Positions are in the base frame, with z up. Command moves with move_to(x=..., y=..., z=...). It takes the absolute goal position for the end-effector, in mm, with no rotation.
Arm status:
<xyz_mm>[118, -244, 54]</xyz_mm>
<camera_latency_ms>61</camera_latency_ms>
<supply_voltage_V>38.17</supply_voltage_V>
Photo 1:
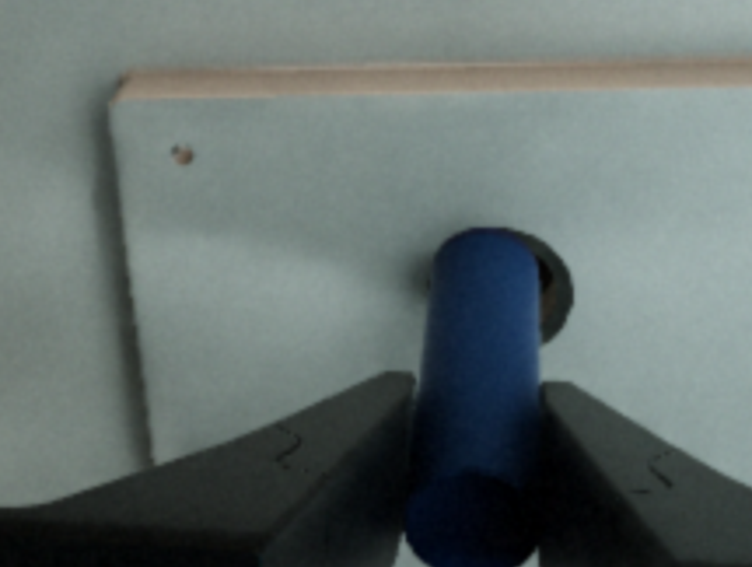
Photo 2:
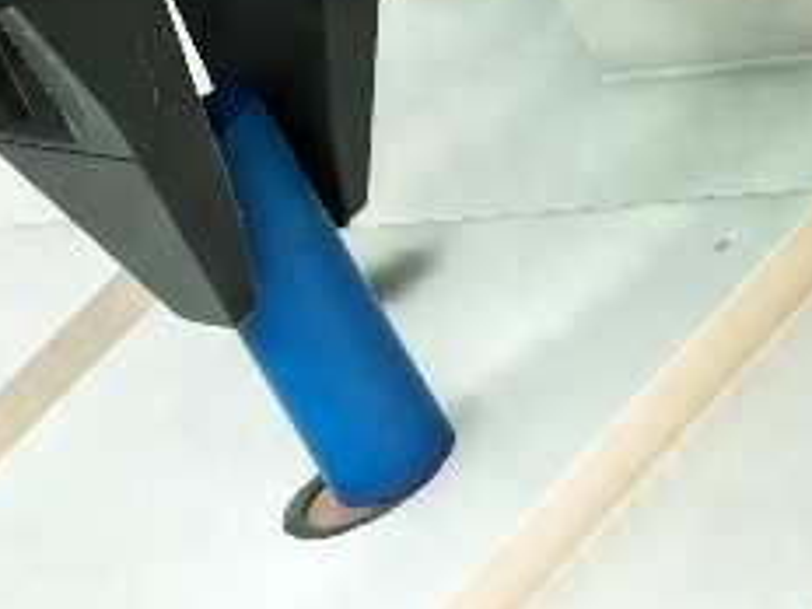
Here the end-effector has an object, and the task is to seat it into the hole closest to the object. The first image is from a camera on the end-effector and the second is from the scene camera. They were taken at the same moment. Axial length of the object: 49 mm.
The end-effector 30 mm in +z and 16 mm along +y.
move_to(x=118, y=-228, z=84)
